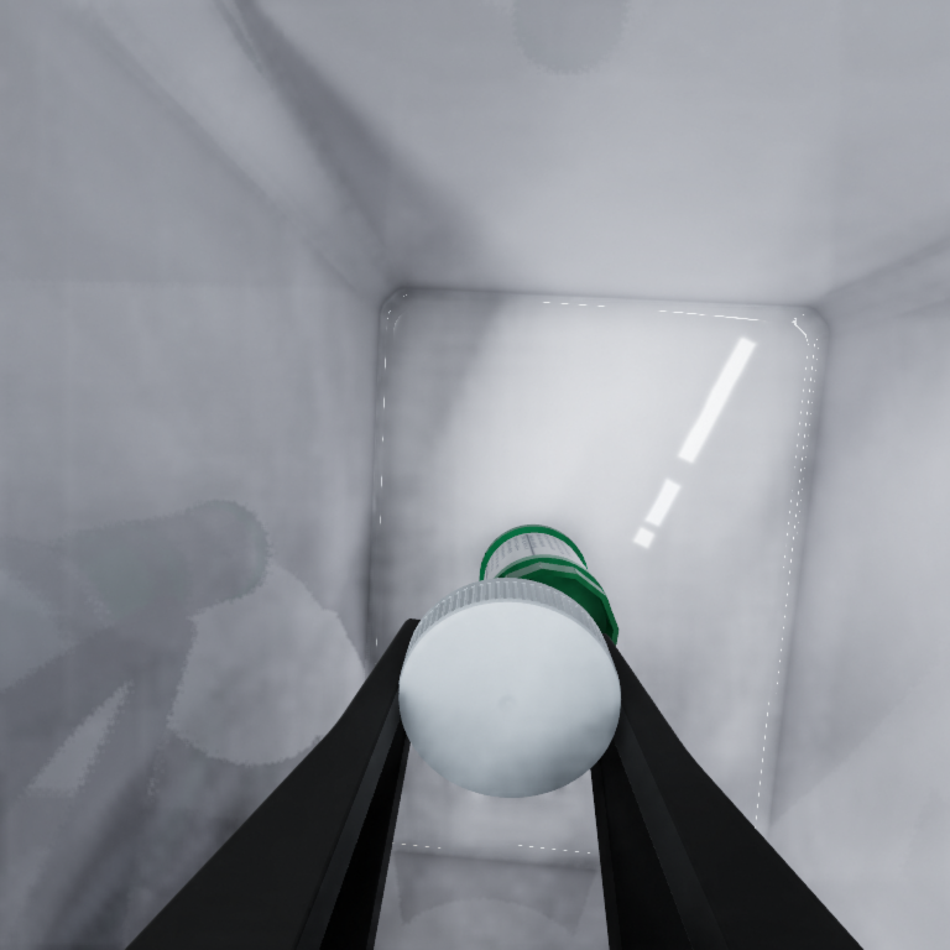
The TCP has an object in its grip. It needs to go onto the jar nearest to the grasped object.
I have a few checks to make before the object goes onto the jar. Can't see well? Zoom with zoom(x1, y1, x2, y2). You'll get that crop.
zoom(330, 470, 690, 830)
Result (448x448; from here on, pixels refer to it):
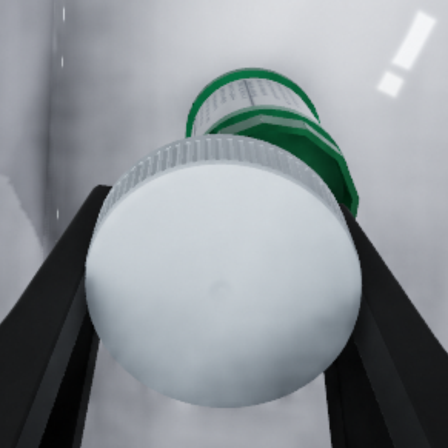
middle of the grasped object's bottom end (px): (220, 253)
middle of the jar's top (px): (272, 206)
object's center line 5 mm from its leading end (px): (220, 273)
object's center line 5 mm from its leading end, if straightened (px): (221, 270)
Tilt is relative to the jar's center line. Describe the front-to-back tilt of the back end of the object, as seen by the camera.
Leaning away from the camera
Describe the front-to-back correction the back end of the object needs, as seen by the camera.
Leaning toward the camera
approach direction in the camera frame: [0.04, -0.08, 1.00]
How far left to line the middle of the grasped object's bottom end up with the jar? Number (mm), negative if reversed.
-10.8
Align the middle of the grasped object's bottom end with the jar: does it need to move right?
yes
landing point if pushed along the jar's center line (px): (216, 189)
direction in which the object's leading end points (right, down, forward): [0.05, -0.19, 0.98]
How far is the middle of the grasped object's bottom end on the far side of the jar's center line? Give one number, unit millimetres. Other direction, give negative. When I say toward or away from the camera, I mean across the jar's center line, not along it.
-5.3
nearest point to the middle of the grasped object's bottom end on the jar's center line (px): (291, 274)
